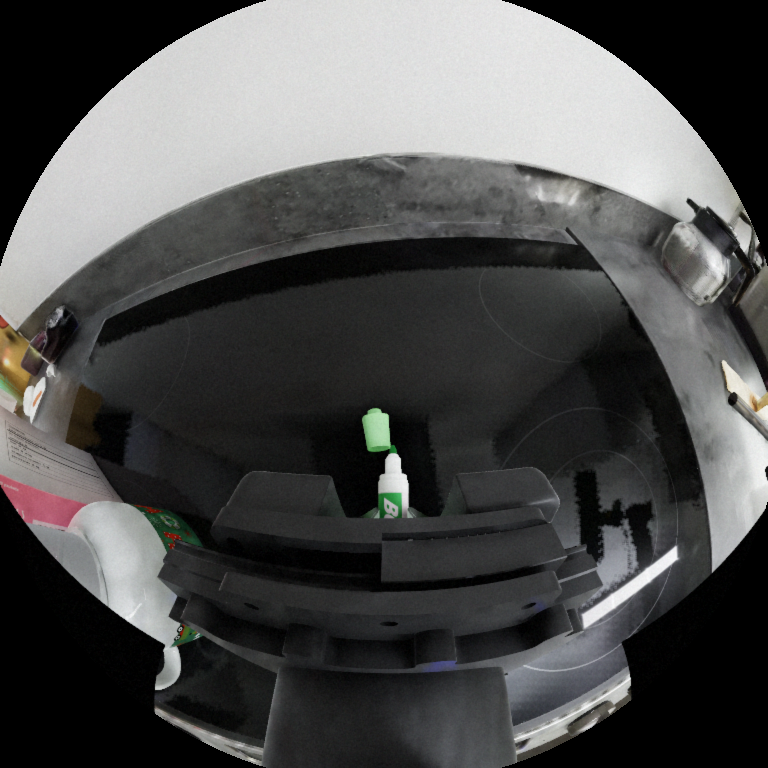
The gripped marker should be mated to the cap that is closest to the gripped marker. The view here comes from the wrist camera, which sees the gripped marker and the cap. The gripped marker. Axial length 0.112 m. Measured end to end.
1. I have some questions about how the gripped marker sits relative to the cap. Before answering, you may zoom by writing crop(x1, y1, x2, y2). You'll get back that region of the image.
crop(350, 400, 450, 500)
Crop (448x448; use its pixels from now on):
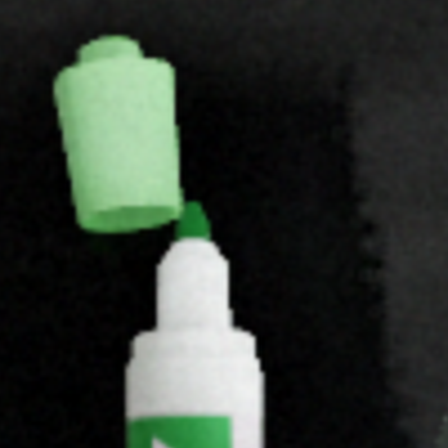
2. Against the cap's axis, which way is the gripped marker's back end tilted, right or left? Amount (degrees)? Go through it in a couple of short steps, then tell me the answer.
Leading end at (192, 202)
30 mm back along its center line: (194, 419)
If it were straight, that would be at (224, 417)
The difference has a component of 30.0 px left
At about 7.68 px/mm, that's 30.0 / 7.68 = 3.9 mm
Its back end leans asin(3.9 / 30) = 7° that way, so its leading end points right
Answer: 7 degrees left
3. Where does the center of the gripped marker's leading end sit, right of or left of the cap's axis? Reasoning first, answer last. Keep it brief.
Leading end at (192, 202), cap at (130, 218)
Gap along the axis ≈ 3.2 mm
Pushed straight in, it lands at (189, 180)
Its miss has a component of 63.3 px right
Scale that way ≈ 6.94 px/mm
Offset = 63.3 / 6.94 = 9.1 mm
Answer: right
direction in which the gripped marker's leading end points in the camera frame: [0.00, -0.87, 0.49]
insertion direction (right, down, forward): [-0.13, -0.88, 0.46]
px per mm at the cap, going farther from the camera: 1.6
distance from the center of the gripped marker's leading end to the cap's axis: 19.3 mm
